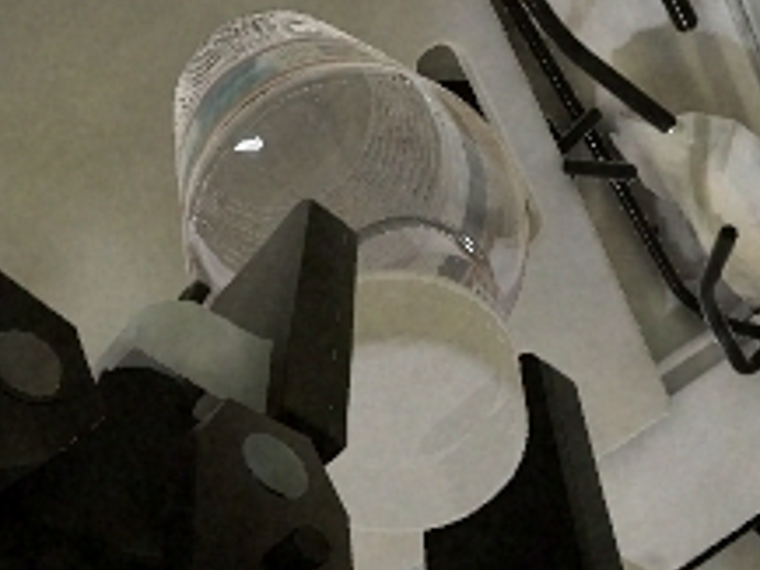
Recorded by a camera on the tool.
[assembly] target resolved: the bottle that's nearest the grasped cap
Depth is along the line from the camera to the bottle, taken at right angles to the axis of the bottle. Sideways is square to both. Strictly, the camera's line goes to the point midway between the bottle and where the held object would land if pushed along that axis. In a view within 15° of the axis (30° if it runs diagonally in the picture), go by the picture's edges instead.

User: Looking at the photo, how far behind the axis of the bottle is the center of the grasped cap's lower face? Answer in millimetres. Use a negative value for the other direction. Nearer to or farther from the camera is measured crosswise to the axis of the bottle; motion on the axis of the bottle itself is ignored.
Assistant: -8
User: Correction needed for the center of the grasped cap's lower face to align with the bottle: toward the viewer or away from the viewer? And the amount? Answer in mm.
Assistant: 8 mm away
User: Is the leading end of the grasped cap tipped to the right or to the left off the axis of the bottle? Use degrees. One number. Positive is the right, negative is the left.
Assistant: 15.3
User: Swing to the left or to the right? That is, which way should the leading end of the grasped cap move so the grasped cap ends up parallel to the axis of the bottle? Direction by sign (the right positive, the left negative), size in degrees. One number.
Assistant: -15.3
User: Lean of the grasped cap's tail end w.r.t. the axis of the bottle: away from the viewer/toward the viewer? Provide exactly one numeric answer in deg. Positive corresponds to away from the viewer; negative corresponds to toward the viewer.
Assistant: 2.6
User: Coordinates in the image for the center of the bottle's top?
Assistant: (404, 311)
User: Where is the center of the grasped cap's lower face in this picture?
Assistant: (393, 377)
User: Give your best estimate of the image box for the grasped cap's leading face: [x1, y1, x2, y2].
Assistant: [267, 267, 518, 471]
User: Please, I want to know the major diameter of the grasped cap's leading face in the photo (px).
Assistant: 251
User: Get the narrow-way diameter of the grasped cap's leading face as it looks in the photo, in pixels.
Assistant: 203
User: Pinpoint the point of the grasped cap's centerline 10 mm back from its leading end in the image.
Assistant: (394, 430)
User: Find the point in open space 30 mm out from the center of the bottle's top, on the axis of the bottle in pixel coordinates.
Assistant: (465, 401)
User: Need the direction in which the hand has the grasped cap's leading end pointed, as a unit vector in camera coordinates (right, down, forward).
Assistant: [-0.01, -0.32, 0.95]
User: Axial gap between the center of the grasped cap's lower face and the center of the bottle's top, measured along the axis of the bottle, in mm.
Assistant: 31 mm
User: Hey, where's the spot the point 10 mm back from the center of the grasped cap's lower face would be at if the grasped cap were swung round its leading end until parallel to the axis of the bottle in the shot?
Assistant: (414, 416)
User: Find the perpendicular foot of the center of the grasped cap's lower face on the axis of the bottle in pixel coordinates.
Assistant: (467, 404)
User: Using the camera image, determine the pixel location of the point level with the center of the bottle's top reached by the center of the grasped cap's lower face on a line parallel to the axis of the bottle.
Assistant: (344, 286)
